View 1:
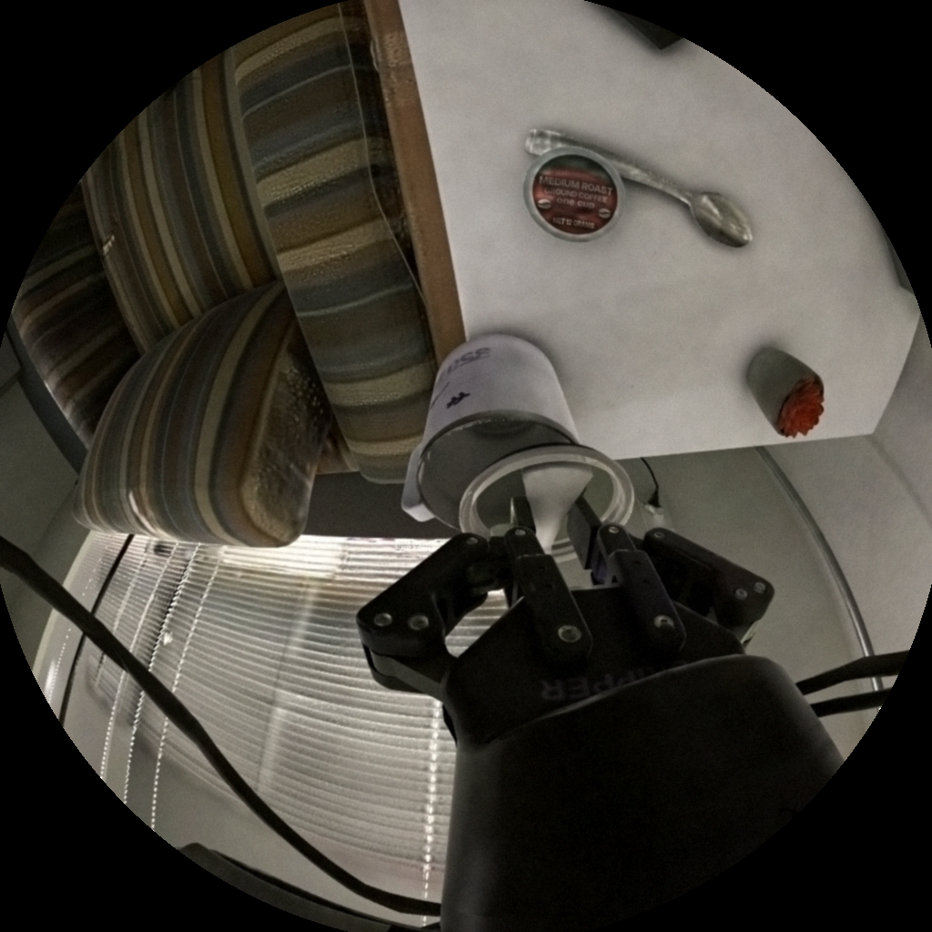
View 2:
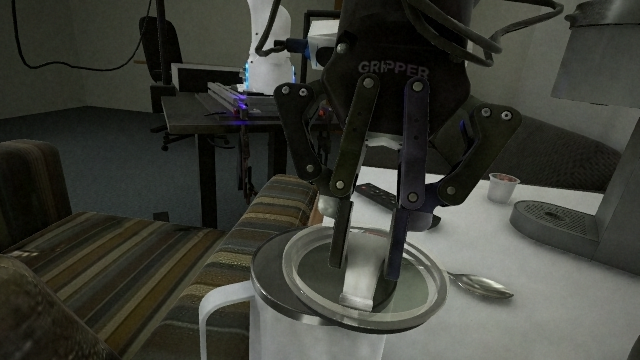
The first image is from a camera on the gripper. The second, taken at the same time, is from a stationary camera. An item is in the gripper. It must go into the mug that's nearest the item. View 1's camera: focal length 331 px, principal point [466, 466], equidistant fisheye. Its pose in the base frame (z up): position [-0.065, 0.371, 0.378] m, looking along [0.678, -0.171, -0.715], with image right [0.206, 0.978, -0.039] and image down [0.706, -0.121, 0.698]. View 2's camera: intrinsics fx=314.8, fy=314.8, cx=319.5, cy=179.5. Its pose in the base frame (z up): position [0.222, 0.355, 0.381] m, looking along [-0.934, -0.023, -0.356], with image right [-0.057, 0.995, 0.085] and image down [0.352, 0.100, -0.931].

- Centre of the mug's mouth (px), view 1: [502, 488]
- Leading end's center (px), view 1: [546, 504]
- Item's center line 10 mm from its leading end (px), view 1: [548, 519]
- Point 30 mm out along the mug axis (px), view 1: [504, 538]
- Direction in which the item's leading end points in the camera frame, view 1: [0.03, -0.69, 0.73]
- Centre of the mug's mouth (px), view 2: [324, 261]
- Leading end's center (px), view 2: [361, 275]
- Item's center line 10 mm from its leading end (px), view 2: [364, 260]
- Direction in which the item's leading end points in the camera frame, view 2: [-0.09, 0.93, 0.34]
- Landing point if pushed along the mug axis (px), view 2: [361, 279]
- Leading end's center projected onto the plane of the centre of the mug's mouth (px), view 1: [545, 500]

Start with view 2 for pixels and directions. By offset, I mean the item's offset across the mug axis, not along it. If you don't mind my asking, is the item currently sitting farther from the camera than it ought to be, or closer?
closer

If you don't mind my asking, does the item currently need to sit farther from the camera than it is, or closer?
farther

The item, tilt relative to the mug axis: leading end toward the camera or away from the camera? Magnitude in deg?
Toward, 1 degree

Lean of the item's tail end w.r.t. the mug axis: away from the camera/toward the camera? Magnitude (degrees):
Away, 1 degree

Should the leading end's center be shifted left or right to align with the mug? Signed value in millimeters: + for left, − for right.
22.4

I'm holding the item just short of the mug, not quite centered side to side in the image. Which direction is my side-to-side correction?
Leftward.

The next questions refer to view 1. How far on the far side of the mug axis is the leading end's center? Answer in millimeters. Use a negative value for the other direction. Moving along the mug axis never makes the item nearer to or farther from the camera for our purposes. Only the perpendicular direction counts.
12.8

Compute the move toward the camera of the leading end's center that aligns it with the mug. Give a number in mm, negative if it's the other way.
12.8
